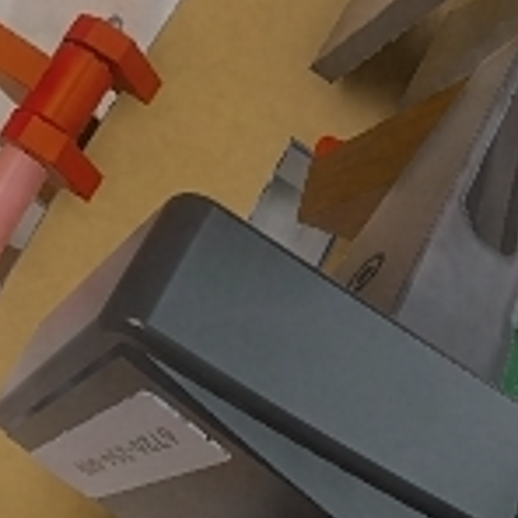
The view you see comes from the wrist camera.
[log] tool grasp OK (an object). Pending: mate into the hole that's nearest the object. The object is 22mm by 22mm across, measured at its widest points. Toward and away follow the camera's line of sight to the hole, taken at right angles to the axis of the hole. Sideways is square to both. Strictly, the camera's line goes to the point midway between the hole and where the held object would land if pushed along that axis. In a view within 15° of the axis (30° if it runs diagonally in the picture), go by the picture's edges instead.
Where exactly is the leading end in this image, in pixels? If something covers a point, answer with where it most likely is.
x=343, y=194
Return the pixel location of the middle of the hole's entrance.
x=303, y=210
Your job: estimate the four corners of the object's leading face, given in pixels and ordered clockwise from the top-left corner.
x=314, y=138, x=390, y=167, x=371, y=249, x=293, y=222
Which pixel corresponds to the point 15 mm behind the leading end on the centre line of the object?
x=370, y=182
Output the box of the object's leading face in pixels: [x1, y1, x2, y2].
[293, 138, 390, 249]
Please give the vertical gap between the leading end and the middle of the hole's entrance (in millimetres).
26.6
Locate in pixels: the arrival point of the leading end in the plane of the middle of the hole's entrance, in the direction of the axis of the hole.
x=302, y=212
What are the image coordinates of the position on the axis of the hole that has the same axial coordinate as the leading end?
x=344, y=192
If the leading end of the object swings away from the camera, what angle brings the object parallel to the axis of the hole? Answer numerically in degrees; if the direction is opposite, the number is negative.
1
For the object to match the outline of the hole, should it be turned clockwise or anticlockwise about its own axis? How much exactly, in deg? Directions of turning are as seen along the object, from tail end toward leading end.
14 degrees clockwise
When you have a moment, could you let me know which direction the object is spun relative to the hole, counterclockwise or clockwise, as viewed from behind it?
Counterclockwise
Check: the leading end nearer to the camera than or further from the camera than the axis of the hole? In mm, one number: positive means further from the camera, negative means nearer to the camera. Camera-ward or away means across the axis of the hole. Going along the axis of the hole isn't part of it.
-0.5
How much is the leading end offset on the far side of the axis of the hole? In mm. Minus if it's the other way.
-0.5
